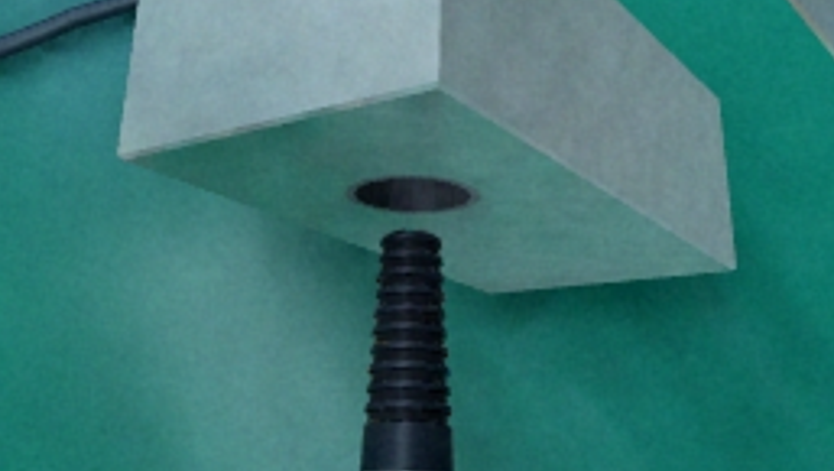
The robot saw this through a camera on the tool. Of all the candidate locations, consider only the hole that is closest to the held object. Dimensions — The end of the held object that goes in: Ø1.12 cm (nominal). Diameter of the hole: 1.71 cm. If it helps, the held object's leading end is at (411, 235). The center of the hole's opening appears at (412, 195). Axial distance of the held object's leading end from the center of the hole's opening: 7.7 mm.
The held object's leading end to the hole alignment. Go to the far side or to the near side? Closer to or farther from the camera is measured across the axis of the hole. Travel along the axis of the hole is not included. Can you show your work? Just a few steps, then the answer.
Leading end at (411, 235), hole at (412, 195)
Gap along the axis ≈ 7.7 mm
Pushed straight in, it lands at (412, 182)
Its miss has a component of 13.7 px to the near side
Scale that way ≈ 2.0 px/mm
Offset = 13.7 / 2.0 = 6.8 mm
Answer: Far side

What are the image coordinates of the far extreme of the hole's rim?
(412, 211)

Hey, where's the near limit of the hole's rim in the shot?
(412, 178)

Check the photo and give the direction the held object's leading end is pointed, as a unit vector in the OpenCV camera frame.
[0.04, -0.90, 0.43]

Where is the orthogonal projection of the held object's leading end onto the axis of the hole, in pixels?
(411, 246)
